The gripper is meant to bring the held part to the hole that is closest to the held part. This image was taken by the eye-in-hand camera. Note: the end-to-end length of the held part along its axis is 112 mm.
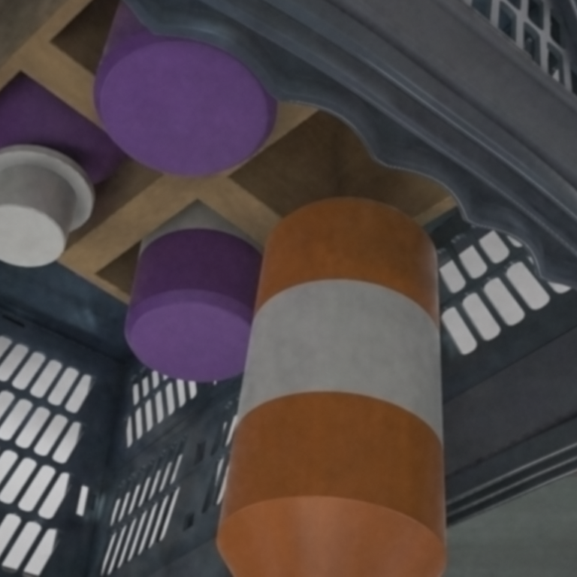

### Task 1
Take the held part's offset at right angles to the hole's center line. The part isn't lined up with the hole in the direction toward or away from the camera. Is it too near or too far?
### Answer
Too near
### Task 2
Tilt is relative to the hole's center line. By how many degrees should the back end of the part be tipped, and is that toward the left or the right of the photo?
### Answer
4°, toward the right.
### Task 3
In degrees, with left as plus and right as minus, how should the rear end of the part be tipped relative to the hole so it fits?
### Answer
-4°
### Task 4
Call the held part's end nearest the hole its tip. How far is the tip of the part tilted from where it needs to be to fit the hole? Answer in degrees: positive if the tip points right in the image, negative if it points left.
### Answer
+4°
